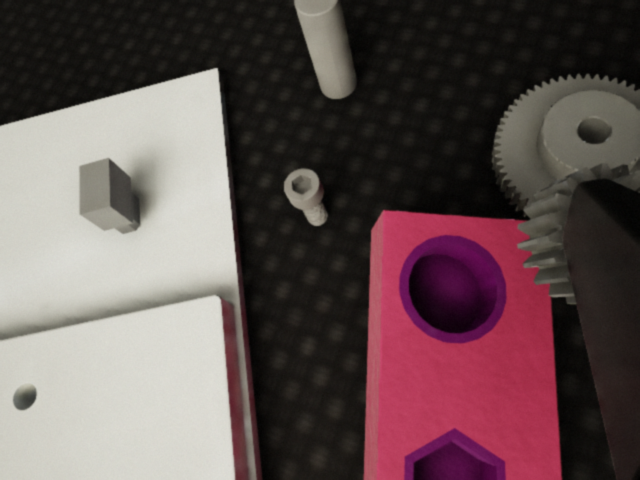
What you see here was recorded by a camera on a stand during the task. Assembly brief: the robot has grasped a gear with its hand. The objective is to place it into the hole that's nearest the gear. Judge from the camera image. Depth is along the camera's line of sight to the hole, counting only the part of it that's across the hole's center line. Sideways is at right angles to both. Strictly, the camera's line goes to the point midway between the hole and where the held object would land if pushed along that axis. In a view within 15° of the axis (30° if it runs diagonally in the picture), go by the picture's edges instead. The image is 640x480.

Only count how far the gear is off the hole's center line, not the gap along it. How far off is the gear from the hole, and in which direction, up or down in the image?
3.1 mm down
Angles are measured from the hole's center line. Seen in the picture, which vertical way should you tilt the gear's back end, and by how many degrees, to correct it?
Up, 7°
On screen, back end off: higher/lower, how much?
Lower, 7°
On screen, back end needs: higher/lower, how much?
Higher, 7°
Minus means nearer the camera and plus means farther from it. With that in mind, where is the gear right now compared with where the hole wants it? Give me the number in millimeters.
+3.1 mm
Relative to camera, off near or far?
Far
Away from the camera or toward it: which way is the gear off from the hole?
away
